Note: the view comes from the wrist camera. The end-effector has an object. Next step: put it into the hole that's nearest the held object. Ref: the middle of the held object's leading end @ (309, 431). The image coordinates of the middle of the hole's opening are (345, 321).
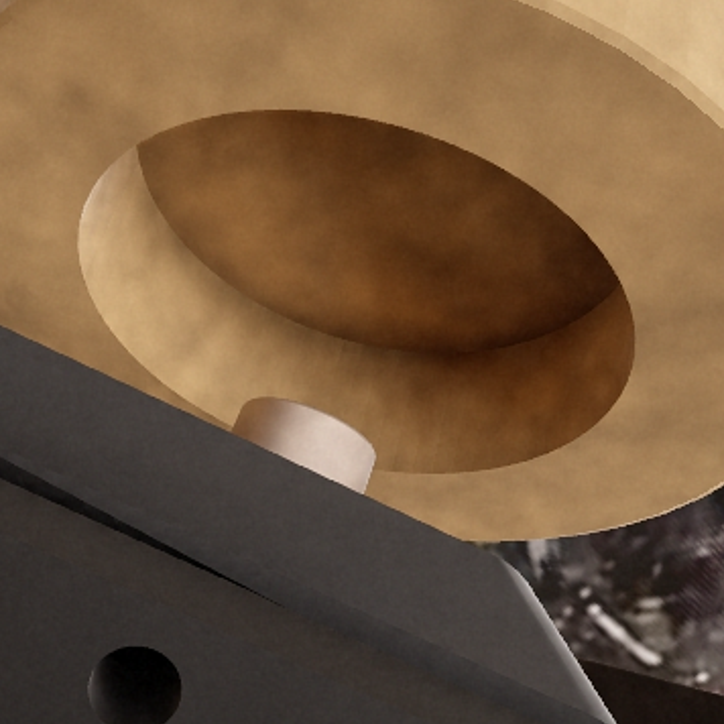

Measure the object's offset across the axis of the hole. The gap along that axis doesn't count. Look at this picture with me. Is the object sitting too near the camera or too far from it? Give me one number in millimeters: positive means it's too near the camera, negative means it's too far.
-12 mm

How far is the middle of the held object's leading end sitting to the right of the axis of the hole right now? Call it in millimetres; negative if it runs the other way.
-1

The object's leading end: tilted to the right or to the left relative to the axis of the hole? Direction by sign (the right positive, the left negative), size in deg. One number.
5

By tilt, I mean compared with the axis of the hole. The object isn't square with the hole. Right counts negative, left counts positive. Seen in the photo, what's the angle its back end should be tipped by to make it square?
-5°

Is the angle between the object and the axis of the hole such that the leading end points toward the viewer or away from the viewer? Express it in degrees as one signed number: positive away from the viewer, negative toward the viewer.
-10

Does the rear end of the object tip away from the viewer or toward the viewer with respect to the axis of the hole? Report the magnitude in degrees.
10° away

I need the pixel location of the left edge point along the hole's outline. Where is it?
(78, 244)

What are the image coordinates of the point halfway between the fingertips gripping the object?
(243, 568)

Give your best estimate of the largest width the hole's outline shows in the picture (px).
571

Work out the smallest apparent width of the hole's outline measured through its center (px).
339

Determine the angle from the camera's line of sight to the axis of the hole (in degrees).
54

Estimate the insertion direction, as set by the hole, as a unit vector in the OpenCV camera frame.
[0.25, -0.77, 0.59]

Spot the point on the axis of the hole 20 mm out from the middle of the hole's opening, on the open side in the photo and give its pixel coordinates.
(307, 450)

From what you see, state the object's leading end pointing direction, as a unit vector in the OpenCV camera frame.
[0.36, -0.83, 0.43]

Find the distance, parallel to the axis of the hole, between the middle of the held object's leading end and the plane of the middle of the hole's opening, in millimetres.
10 mm

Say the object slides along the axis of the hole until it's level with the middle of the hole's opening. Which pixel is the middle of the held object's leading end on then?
(327, 369)

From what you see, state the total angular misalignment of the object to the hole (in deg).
12
